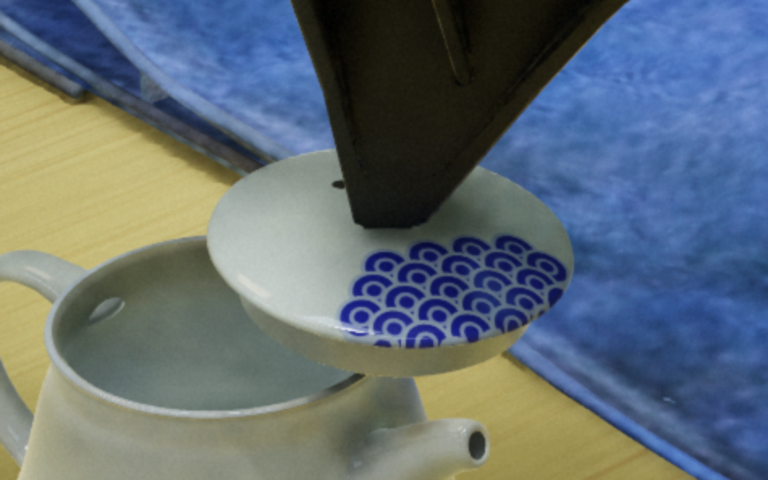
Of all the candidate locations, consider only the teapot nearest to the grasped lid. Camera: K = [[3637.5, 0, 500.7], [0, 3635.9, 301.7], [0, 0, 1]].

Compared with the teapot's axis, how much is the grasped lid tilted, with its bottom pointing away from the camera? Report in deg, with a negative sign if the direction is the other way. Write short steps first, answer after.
If it were straight, the grasped lid would be seen about 60° from end-on
It's seen about 57° from end-on
Its top leans 60 - 57 = 3° closer to the camera, so its bottom points farther from the camera
Answer: 3

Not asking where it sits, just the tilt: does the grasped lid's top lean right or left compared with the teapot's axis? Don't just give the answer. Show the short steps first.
Bottom at [385, 297]
10 mm back along its center line: [390, 249]
If it were straight, that would be at [384, 247]
The difference has a component of 5.8 px right
At about 5.8 px/mm, that's 5.8 / 5.8 = 1.0 mm
Its top leans asin(1.0 / 10) = 6° that way, so its bottom points left
Answer: Right
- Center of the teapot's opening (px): [222, 320]
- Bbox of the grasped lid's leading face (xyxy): [237, 219, 532, 380]
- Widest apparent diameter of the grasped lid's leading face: 295 px
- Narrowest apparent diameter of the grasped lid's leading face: 159 px
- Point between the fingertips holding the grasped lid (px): [447, 196]
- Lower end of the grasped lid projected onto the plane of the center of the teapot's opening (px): [386, 315]
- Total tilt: 6 degrees
